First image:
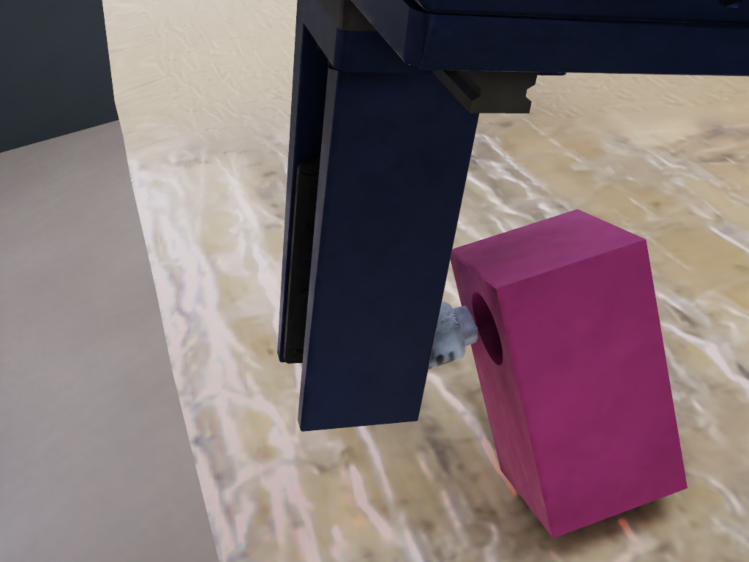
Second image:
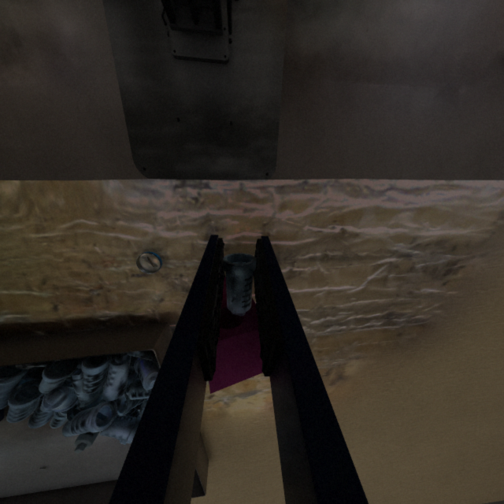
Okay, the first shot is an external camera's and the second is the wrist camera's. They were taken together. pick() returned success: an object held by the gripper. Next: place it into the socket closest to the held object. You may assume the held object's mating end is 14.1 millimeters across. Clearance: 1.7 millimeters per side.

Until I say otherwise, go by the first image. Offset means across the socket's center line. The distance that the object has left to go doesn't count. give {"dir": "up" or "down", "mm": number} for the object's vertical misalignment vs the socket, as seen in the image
{"dir": "up", "mm": 2.2}
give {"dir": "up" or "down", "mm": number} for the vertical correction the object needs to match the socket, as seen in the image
{"dir": "down", "mm": 2.2}
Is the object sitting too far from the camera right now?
Yes
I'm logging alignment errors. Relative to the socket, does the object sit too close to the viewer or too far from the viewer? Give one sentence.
It sits too far from the viewer.
